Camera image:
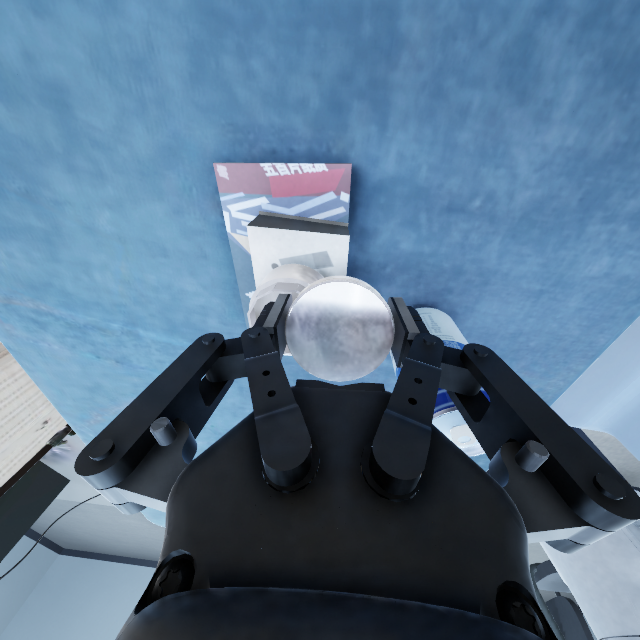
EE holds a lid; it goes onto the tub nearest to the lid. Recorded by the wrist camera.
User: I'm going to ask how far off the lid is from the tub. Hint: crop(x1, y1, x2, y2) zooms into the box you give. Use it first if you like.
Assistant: crop(170, 180, 500, 510)
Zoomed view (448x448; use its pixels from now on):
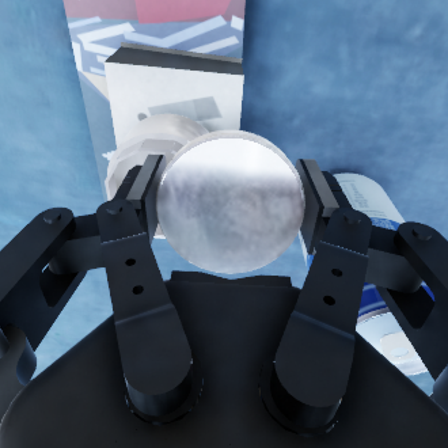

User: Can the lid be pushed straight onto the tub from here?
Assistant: No. Swing the lid's tail end 15° further from the camera, pivoting on its leading end. Move the lid 31 mm to the left and 14 mm further from the camera. Then slide it straight on.

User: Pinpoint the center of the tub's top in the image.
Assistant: (159, 197)

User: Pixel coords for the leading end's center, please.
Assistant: (228, 198)

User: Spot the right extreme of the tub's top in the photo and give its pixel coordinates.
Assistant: (213, 207)

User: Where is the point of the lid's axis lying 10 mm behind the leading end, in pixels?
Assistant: (229, 206)

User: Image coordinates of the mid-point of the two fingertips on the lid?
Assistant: (229, 177)

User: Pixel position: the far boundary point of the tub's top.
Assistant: (154, 237)

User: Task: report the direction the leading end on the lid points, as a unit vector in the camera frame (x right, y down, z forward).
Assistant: [0.07, -0.30, 0.95]

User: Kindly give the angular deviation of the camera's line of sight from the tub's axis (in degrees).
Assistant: 37°

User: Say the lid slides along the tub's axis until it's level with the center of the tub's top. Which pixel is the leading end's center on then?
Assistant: (229, 185)

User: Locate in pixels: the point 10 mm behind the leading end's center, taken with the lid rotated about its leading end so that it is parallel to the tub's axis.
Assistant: (228, 212)
